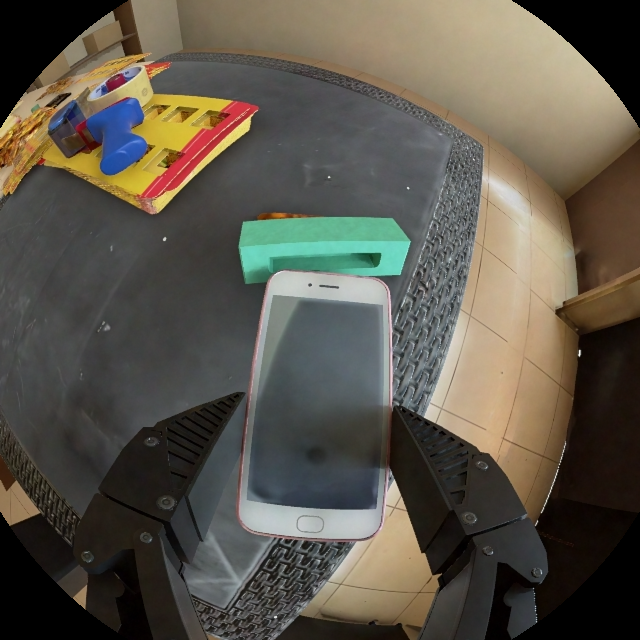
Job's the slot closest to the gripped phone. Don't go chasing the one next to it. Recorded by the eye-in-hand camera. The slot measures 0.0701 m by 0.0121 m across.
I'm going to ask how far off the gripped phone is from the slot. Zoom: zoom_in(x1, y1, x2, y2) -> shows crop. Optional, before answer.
zoom_in(260, 160, 640, 540)
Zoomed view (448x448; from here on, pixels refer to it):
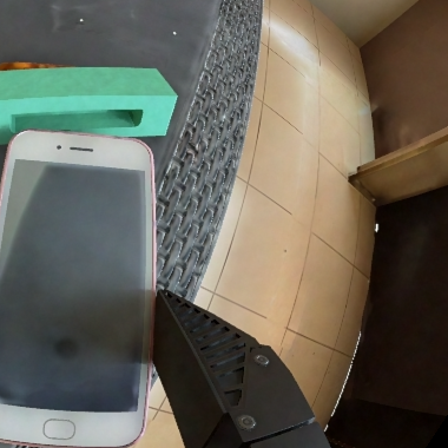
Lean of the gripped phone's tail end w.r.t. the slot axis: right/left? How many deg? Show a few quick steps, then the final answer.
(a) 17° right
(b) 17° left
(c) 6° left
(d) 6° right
Leading end at (82, 137)
50 mm back along its center line: (74, 236)
If it were straight, that would be at (105, 221)
The difference has a component of 35.5 px left
At about 2.48 px/mm, that's 35.5 / 2.48 = 14.3 mm
Its tail end leans asin(14.3 / 50) = 17° that way, so its leading end points right
Final answer: b
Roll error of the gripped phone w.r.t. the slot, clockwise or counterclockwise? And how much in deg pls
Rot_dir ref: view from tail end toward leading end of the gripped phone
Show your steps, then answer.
Across its leading end, its midline runs from (23, 132) to (139, 143)
Matched to the slot, that would run from (23, 131) to (139, 143)
So it's rolled about 1° counterclockwise
Final answer: Counterclockwise, 1°
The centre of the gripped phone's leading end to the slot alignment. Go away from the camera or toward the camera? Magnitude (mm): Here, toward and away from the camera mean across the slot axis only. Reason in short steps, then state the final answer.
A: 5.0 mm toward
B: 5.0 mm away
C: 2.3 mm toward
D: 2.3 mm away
Leading end at (82, 137), slot at (78, 120)
Gap along the axis ≈ 11.2 mm
Pushed straight in, it lands at (78, 123)
Its miss has a component of 3.4 px away from the camera
Scale that way ≈ 1.51 px/mm
Offset = 3.4 / 1.51 = 2.3 mm
Final answer: C
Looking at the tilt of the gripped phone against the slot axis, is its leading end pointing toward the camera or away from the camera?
Toward
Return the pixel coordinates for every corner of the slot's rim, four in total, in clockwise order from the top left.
(8, 114), (144, 109), (139, 126), (10, 133)
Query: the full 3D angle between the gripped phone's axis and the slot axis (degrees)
21°
